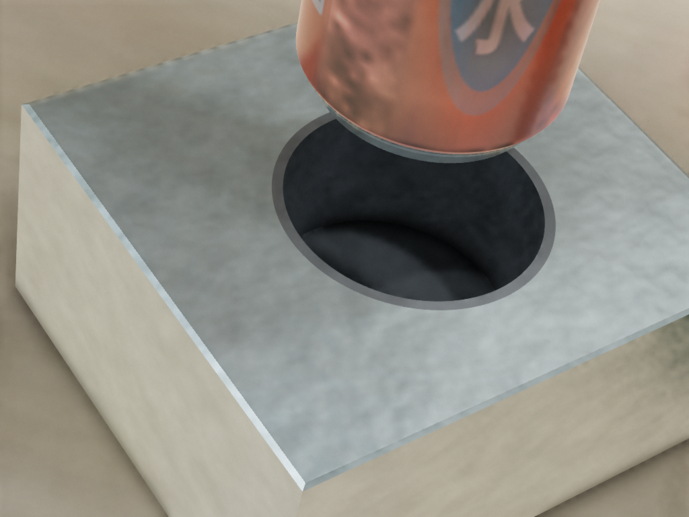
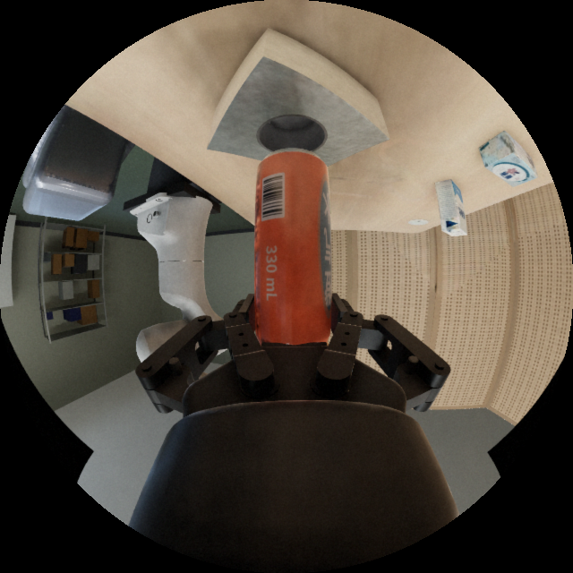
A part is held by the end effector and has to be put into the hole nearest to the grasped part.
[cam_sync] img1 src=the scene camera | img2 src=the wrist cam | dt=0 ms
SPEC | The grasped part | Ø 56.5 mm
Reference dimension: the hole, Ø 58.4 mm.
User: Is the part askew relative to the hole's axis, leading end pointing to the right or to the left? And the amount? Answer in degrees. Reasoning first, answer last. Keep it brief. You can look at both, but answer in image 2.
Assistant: Leading end at (292, 164)
50 mm back along its center line: (292, 220)
If it were straight, that would be at (292, 220)
The difference has a component of 0.2 px to the left
At about 1.33 px/mm, that's 0.2 / 1.33 = 0.2 mm
Its rear end leans asin(0.2 / 50) = 0° that way
Answer: 0°
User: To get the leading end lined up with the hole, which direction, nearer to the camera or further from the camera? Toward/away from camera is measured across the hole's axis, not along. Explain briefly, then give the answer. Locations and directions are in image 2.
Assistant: Image 2: leading end at (292, 164), hole at (292, 137)
Image 1: leading end at (427, 82), hole at (414, 200)
Let g be the gap along the axis, d the offset away from image 2's camera, and s the offset to the right in image 2
s ≈ -0.4 mm
In image 2 it looks 23.2 mm out along the axis: 0.77 g + 0.63 d = 23.2
In image 1 it looks -3.9 mm across the axis (right is positive): 0.99 d + 0.13 s = -3.9
Solving: g = 33.3 mm, d = -3.9 mm
Answer: Further
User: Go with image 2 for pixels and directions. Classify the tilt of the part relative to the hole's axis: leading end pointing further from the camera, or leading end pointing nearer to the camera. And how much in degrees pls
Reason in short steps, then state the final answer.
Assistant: If it were straight, the part would be seen about 58° from end-on
It's seen about 58° from end-on
Its rear end leans 58 - 58 = 0°
Answer: 0°
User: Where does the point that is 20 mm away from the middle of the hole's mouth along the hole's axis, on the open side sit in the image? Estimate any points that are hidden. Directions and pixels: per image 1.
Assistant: (433, 134)
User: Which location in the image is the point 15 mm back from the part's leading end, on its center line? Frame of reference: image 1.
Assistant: (441, 26)
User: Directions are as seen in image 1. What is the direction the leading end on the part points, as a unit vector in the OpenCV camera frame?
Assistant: [-0.15, 0.67, 0.72]
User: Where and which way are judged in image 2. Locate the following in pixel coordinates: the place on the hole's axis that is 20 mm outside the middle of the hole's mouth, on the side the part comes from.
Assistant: (292, 154)
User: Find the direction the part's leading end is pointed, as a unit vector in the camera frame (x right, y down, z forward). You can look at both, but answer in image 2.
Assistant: [0.00, -1.00, -0.05]
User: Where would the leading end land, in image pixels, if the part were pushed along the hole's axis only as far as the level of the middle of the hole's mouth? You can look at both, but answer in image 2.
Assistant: (291, 134)
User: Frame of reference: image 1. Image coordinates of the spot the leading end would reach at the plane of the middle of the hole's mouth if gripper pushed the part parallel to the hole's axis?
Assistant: (397, 195)
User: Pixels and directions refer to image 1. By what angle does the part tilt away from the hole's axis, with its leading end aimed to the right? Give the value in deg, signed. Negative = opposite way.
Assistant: 1
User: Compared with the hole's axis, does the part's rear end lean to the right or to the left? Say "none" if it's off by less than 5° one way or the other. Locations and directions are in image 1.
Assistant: none
